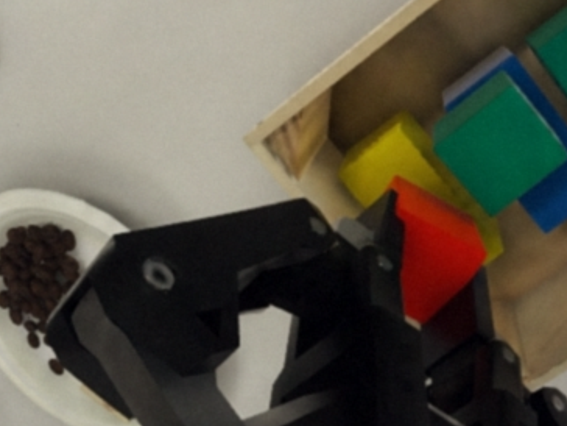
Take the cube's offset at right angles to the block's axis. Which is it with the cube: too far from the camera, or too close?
Too close to the camera, 2.5 mm.

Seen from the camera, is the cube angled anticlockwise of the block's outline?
Yes

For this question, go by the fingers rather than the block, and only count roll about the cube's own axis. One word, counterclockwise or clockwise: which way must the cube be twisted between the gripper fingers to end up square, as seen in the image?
clockwise

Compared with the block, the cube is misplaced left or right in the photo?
Left

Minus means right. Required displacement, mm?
-3.0 mm

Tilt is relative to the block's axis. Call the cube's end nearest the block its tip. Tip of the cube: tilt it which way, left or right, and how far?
6° to the right
